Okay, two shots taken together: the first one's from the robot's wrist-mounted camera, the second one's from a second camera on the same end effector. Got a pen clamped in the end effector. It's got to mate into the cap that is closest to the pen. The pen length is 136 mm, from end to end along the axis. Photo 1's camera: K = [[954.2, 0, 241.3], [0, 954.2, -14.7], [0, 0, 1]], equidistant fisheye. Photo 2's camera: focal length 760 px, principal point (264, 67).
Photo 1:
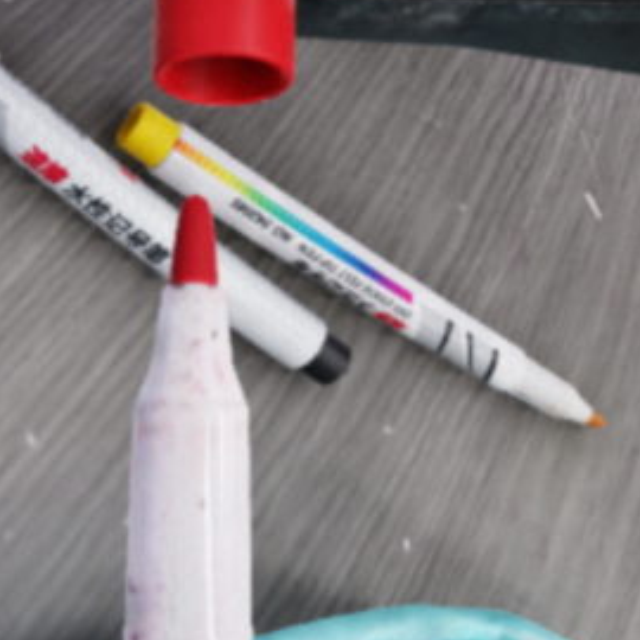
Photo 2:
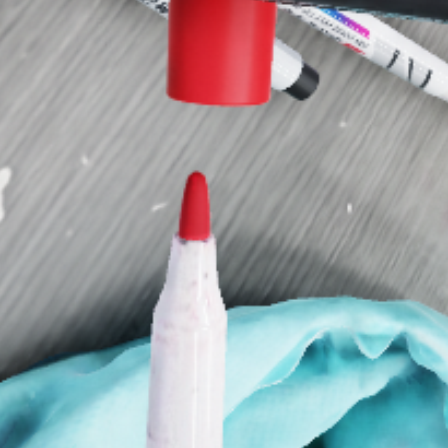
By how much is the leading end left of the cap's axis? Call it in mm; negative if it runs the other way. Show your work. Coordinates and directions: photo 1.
Leading end at (195, 195), cap at (223, 81)
Gap along the axis ≈ 8.4 mm
Pushed straight in, it lands at (198, 91)
Its miss has a component of 24.0 px left
Scale that way ≈ 13.06 px/mm
Offset = 24.0 / 13.06 = 1.8 mm
Answer: 1.8

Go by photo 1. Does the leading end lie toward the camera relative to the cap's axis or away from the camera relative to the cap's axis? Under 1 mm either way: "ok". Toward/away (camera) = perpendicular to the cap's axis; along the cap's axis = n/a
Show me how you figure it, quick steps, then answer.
Photo 1: leading end at (195, 195), cap at (223, 81)
Photo 2: leading end at (197, 171), cap at (218, 98)
Let g be the gap along the axis, d the offset away from photo 1's camera, and s the offset to the right in photo 1
s ≈ -1.8 mm
In photo 1 it looks 8.5 mm out along the axis: 0.92 g + 0.38 d + 0.01 s = 8.5
In photo 2 it looks 8.0 mm out along the axis: 0.99 g - 0.14 d = 8.0
Solving: g = 8.4 mm, d = 2.1 mm
Answer: Away

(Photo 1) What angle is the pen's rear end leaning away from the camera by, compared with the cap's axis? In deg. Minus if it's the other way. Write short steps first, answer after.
If it were straight, the pen would be seen about 74° from end-on
It's seen about 74° from end-on
Its rear end leans 74 - 74 = 0°
Answer: 0
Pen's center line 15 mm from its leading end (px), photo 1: (191, 396)
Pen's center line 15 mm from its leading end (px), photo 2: (190, 306)
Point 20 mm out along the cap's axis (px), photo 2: (208, 284)
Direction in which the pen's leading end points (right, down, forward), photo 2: [0.06, -0.99, -0.09]
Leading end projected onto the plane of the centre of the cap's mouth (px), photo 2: (200, 94)

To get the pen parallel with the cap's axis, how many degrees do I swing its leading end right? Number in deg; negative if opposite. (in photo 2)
0
